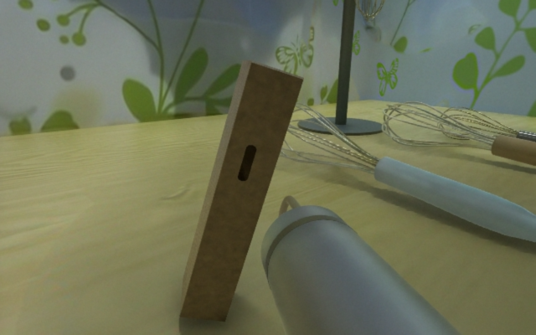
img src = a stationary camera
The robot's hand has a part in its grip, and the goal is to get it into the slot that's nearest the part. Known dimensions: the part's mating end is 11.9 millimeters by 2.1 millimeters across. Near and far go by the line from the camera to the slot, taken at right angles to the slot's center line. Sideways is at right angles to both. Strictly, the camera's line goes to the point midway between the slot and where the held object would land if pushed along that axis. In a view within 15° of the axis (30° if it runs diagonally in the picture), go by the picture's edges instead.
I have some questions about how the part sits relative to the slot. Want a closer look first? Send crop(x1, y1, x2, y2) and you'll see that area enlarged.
crop(190, 140, 380, 330)
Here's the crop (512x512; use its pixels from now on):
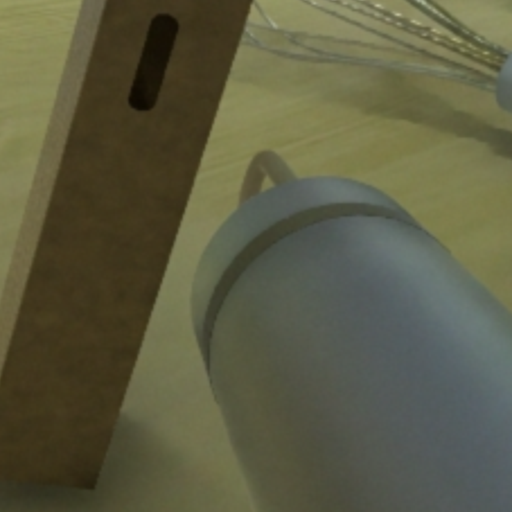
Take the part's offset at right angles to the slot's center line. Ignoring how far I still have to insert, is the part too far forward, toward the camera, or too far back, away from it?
It's too far back.
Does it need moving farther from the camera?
No.
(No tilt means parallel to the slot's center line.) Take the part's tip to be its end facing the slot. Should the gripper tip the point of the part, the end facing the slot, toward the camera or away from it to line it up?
Toward the camera
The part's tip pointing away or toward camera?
away
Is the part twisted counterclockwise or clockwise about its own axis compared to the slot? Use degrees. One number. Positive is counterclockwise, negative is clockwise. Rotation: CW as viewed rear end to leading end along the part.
5.9
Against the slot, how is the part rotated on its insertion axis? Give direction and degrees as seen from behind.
Anticlockwise 5.9°
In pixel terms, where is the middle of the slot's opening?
(153, 63)
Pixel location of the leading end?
(247, 189)
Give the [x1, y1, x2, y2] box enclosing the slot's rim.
[128, 14, 178, 111]
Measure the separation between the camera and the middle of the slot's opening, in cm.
11.4 cm
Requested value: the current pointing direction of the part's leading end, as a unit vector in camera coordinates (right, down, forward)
[-0.18, -0.23, 0.96]
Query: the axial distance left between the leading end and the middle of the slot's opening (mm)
30 mm
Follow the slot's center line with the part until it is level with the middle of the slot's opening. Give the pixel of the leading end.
(196, 94)
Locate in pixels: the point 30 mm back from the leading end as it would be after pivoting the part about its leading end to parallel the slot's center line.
(347, 374)
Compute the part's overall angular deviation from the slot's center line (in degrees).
4.1°
